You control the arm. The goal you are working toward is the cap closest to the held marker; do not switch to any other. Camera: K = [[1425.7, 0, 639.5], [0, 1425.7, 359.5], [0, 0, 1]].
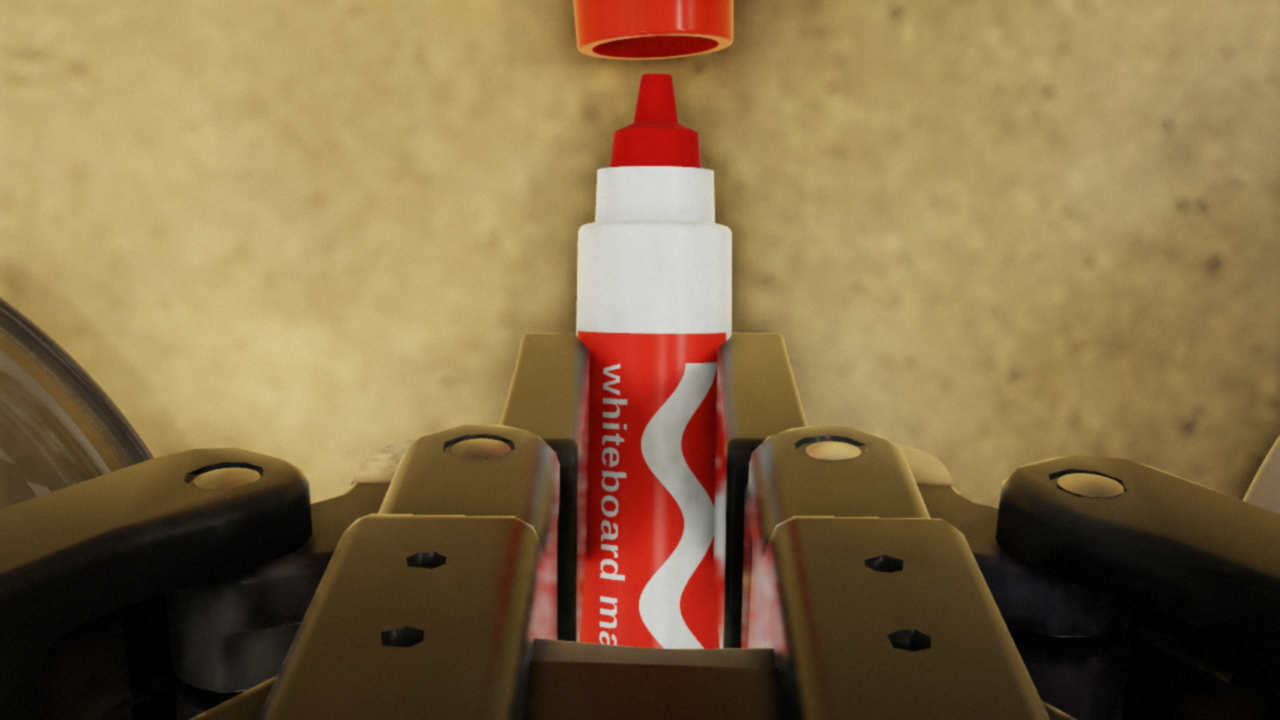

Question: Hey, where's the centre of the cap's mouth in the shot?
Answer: [655, 47]
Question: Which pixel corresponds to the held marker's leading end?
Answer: [656, 75]
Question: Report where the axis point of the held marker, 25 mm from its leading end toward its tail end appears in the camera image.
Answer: [654, 312]
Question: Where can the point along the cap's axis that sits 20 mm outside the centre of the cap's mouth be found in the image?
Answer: [664, 237]
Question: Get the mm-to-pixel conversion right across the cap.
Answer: 9.5
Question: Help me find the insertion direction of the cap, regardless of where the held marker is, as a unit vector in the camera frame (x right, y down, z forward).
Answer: [-0.05, -1.00, -0.05]
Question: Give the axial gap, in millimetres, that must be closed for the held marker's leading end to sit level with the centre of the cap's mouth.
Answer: 2.9 mm
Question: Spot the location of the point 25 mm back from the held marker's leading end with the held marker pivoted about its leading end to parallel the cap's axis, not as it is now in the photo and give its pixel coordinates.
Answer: [667, 312]
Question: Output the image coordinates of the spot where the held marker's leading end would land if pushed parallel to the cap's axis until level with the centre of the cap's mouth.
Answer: [655, 47]
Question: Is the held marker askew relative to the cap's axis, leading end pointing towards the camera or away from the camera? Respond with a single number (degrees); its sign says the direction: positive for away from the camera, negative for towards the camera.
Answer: 0
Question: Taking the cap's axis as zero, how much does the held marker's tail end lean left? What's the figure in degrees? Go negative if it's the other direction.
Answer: 3
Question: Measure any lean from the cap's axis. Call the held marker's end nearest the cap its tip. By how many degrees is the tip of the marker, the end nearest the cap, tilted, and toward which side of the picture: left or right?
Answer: 3° to the right
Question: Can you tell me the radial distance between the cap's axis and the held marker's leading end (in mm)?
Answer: 0.5
